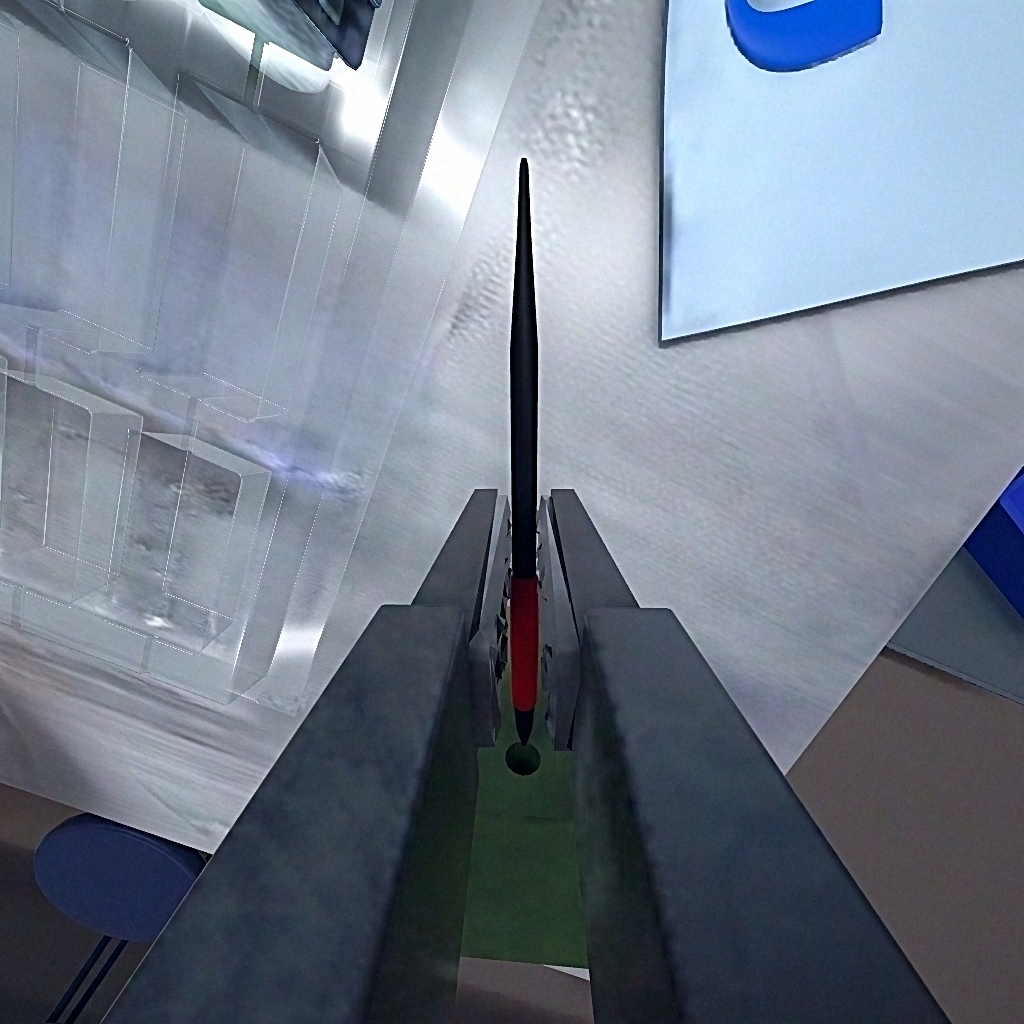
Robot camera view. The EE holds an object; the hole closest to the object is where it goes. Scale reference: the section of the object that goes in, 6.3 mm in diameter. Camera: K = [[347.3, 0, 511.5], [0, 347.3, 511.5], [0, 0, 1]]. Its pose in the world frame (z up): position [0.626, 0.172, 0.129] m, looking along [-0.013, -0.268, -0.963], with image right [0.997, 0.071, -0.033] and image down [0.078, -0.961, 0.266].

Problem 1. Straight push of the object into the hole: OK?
Not yet. Tilt the object's tail end 4° right, pivoting on its leading end. Move the object 2.2 mm toward the camera. Then guide it straight in.

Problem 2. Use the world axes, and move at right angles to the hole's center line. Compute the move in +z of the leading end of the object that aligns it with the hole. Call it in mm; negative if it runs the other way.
2.2

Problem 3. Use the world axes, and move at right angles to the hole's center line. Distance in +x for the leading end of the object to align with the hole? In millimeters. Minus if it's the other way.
-0.2

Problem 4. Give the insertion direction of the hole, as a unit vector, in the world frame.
[0.00, -1.00, 0.00]

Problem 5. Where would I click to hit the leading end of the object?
(524, 743)

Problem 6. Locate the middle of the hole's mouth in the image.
(522, 757)

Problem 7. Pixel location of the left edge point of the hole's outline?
(505, 754)

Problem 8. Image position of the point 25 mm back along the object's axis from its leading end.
(524, 653)

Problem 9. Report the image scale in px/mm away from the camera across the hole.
4.0

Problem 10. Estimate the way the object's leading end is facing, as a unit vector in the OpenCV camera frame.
[0.01, 0.96, 0.26]

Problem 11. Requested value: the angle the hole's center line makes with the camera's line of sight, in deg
39°

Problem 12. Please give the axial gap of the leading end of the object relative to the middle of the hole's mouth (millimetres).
1.6 mm

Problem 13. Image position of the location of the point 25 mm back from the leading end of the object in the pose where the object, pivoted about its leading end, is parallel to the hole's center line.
(533, 654)

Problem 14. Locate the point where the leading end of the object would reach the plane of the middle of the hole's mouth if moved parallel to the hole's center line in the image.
(523, 749)

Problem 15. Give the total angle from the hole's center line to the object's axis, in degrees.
4°
